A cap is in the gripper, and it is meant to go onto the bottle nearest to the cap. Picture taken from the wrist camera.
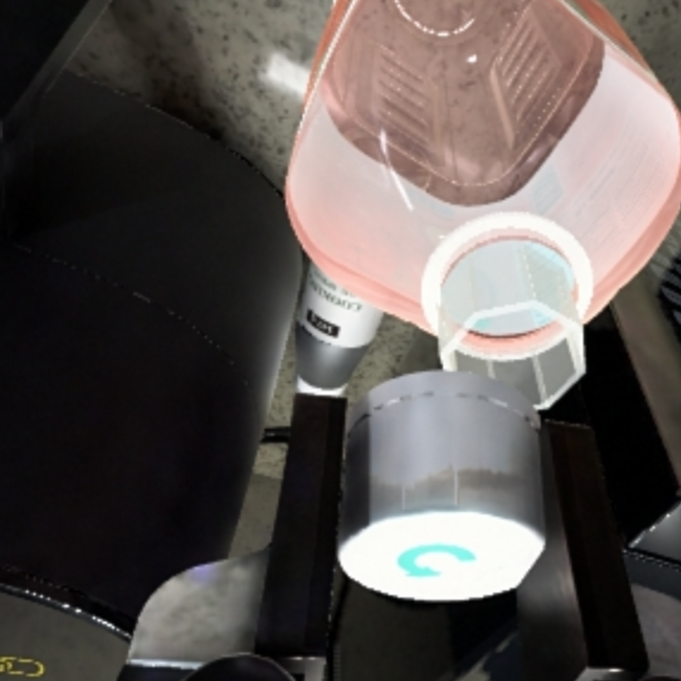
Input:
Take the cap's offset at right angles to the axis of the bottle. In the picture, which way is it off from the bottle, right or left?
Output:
left
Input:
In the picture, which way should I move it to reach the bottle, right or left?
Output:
right
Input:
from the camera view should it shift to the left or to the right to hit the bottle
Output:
to the right
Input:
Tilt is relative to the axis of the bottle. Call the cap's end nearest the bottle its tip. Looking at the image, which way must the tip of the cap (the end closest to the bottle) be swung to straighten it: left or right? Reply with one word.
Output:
left
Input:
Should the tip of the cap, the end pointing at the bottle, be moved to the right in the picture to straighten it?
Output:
No
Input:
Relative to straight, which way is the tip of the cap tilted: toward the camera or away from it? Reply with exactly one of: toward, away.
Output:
toward
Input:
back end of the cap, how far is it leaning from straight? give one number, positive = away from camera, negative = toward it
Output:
+7°
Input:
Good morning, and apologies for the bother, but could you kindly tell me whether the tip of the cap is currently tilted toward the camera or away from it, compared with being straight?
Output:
Toward
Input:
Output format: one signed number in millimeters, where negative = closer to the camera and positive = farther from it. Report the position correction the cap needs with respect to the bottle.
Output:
-3.4
